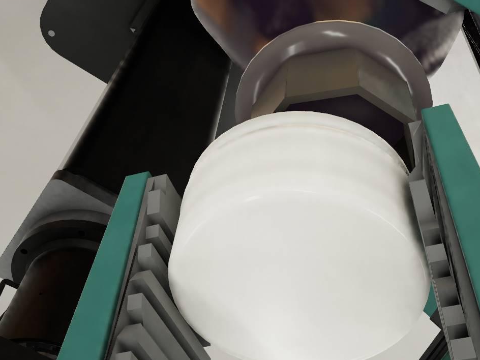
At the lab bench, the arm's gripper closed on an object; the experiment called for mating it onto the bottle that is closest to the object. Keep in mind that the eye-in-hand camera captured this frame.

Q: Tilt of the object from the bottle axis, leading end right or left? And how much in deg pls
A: right, 1 degree

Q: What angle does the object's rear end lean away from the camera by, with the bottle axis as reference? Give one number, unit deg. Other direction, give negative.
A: 1

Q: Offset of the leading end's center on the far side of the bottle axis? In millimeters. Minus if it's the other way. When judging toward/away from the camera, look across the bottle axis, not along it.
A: 1

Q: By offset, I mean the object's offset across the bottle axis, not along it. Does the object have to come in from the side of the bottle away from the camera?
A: Yes

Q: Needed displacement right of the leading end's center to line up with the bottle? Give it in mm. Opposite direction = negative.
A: 6

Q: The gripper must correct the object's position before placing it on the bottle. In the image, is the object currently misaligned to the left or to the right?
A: To the left
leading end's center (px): (299, 205)
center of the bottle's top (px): (334, 166)
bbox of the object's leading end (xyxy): [187, 109, 414, 283]
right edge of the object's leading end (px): (414, 204)
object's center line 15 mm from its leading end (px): (297, 273)
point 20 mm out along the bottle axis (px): (340, 245)
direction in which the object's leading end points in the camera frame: [0.06, -0.57, 0.82]
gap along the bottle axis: 9 mm
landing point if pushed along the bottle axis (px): (299, 173)
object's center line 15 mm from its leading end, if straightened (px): (299, 272)
